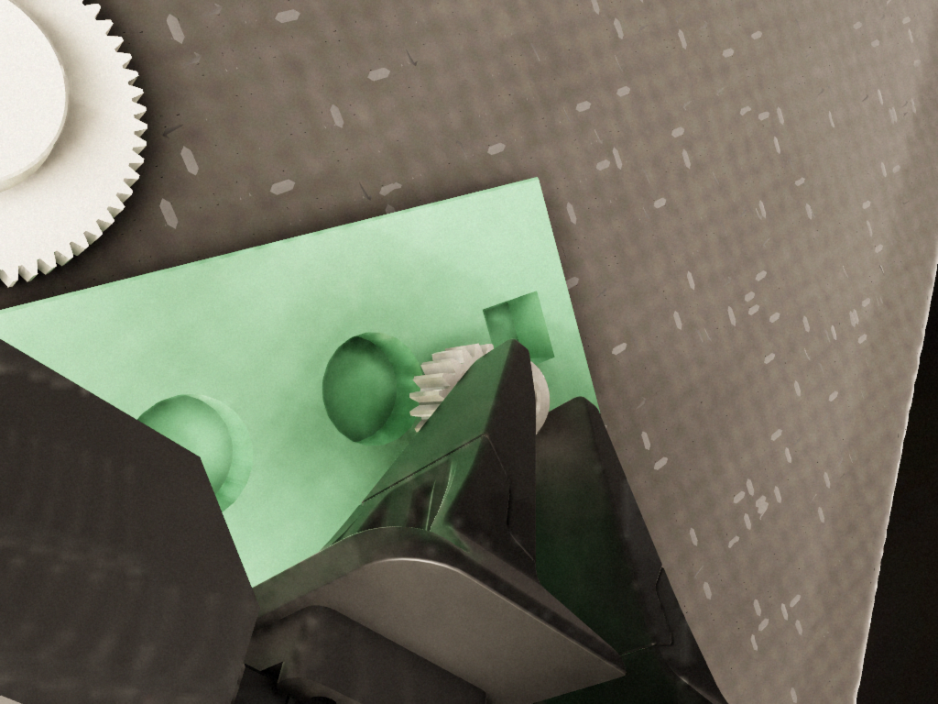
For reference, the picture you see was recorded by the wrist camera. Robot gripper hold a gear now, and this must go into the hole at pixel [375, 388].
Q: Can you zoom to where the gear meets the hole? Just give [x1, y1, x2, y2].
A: [230, 230, 540, 540]
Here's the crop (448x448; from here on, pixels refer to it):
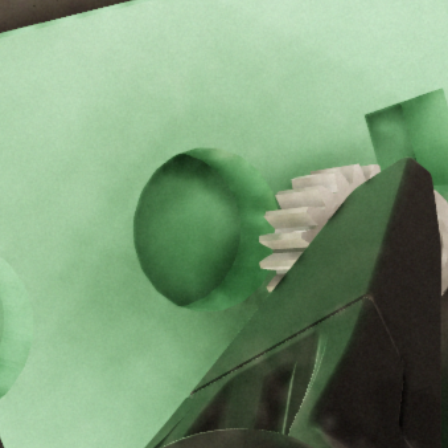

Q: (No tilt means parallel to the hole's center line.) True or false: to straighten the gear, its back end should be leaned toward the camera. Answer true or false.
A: true

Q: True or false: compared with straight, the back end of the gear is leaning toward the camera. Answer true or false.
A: false

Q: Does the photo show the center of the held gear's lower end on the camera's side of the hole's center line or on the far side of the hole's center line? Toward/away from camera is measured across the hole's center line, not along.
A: Far side

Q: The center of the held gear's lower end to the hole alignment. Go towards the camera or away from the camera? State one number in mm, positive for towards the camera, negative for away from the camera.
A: 14.0

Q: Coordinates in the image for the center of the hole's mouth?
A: (209, 229)

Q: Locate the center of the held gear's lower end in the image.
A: (326, 250)

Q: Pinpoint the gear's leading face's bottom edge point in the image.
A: (327, 330)

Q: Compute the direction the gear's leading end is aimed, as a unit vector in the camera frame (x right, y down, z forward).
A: [-0.59, 0.09, 0.80]

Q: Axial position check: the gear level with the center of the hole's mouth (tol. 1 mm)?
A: No

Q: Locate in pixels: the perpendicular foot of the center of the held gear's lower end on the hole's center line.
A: (240, 229)

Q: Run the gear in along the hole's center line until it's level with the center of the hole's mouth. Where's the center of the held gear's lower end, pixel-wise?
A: (293, 249)
